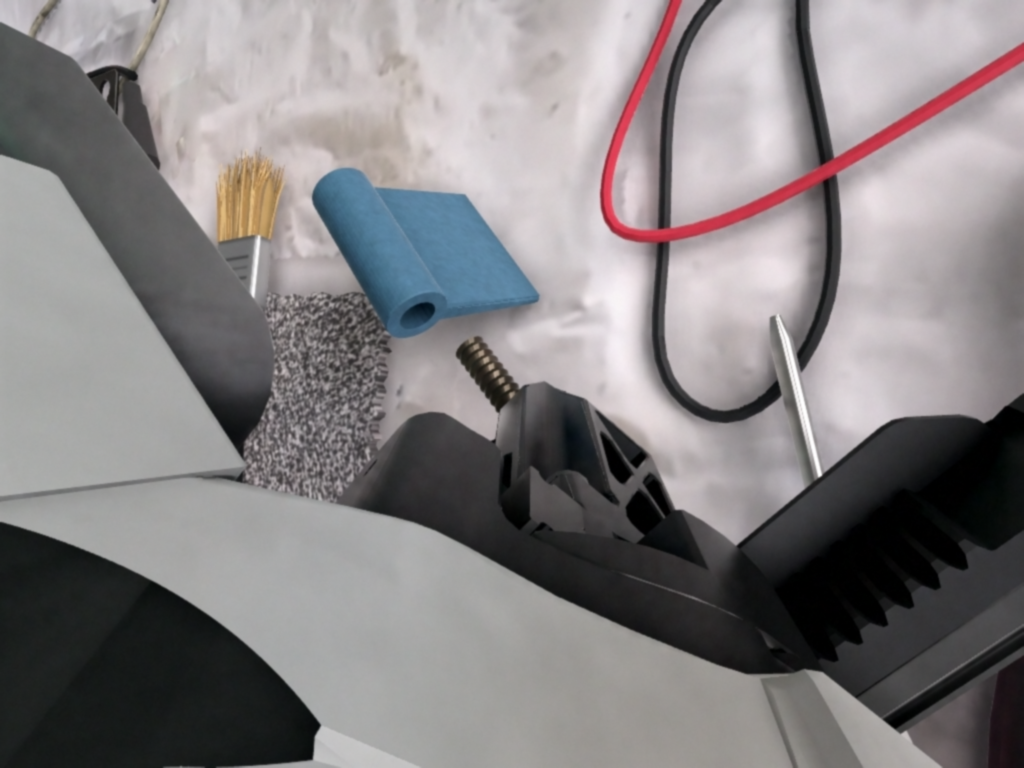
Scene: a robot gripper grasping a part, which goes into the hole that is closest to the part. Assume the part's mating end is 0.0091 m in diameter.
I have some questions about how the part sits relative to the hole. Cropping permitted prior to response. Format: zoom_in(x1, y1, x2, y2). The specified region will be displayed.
zoom_in(360, 230, 560, 430)
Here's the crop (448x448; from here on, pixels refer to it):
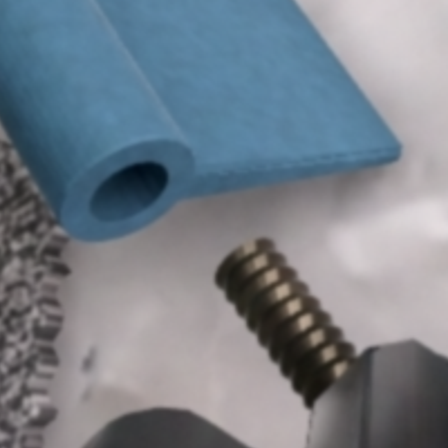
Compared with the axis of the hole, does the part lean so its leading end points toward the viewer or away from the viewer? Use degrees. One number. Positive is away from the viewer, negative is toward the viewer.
5
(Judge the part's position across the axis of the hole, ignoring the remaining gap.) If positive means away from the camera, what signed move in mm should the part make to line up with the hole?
-4.5 mm
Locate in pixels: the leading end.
(246, 265)
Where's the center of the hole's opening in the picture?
(129, 192)
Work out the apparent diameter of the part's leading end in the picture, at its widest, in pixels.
73 px
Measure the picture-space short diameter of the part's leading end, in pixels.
37 px
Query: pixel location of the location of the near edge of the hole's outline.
(115, 172)
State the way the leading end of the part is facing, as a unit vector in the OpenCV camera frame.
[-0.55, -0.72, 0.43]
